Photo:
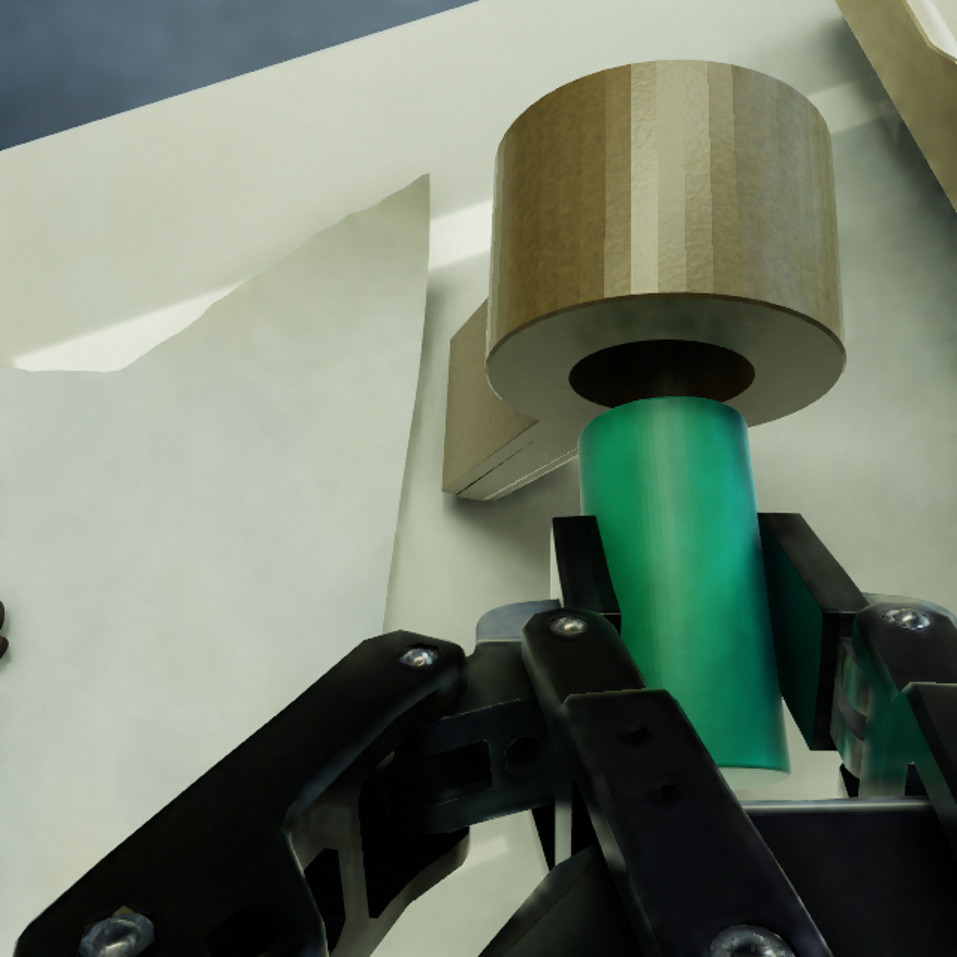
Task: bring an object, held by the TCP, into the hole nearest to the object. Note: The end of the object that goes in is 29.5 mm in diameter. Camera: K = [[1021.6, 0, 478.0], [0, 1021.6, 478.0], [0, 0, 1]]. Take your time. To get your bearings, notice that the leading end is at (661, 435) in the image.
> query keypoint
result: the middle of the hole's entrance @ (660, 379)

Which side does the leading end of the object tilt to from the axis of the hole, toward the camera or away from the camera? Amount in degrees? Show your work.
If it were straight, the object would be seen about 70° from end-on
It's seen about 64° from end-on
Its tail end leans 70 - 64 = 6° toward the camera, so its leading end points away from the camera
Final answer: Away, 6 degrees
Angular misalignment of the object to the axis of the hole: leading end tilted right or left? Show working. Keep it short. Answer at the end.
Leading end at (661, 435)
30 mm back along its center line: (677, 600)
If it were straight, that would be at (662, 605)
The difference has a component of 14.6 px right
At about 6.19 px/mm, that's 14.6 / 6.19 = 2.4 mm
Its tail end leans asin(2.4 / 30) = 5° that way, so its leading end points left
Final answer: Left
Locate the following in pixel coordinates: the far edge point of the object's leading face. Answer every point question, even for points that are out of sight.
(662, 469)
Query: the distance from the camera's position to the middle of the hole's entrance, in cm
18.6 cm
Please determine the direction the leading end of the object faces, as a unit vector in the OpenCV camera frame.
[-0.02, -0.91, 0.41]
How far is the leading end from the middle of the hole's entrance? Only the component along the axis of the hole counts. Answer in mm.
10.7 mm
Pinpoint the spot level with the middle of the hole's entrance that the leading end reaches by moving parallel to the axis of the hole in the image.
(660, 379)
